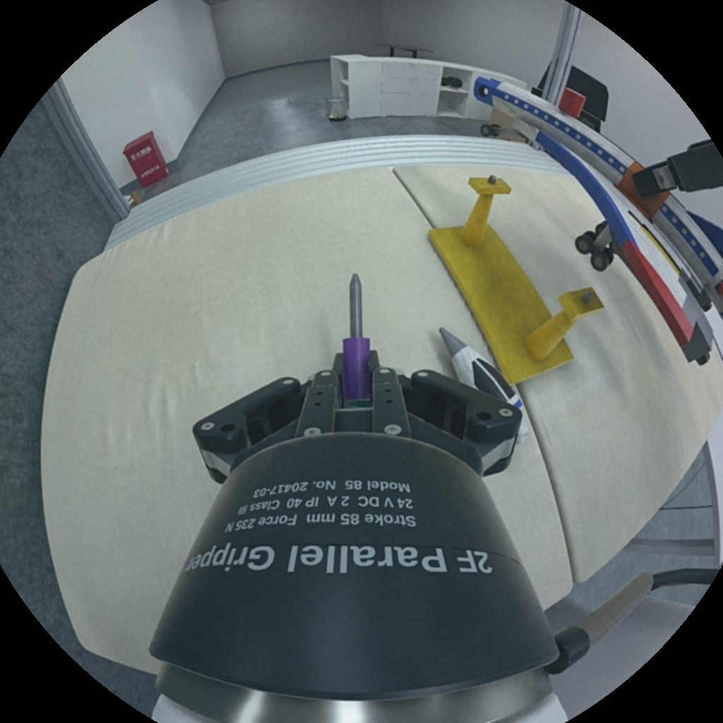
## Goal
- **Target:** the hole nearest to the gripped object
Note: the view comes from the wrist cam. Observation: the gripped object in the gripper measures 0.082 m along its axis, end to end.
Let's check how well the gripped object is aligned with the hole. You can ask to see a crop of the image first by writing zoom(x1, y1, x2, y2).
zoom(270, 320, 390, 440)
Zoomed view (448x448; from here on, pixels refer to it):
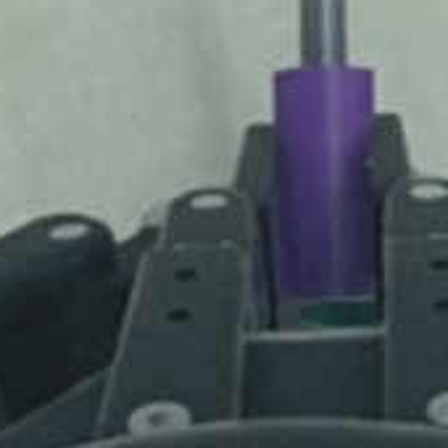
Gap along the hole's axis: 3 mm
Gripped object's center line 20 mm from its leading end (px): x=325, y=176
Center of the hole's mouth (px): x=350, y=313
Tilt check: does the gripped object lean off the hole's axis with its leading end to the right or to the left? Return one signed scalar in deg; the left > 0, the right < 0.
-1.2
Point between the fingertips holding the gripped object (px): x=325, y=169
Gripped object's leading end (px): x=328, y=295
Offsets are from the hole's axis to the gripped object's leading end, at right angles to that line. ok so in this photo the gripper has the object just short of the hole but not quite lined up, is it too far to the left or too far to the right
too far to the left
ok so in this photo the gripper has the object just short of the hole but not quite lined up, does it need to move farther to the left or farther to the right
farther to the right
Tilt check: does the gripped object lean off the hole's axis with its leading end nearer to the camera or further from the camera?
Nearer
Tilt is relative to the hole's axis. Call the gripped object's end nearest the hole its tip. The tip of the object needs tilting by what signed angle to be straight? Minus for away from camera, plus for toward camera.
-10.0°
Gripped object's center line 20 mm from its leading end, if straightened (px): x=328, y=177
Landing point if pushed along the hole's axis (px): x=328, y=313
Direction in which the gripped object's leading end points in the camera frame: [0.02, 1.00, -0.06]
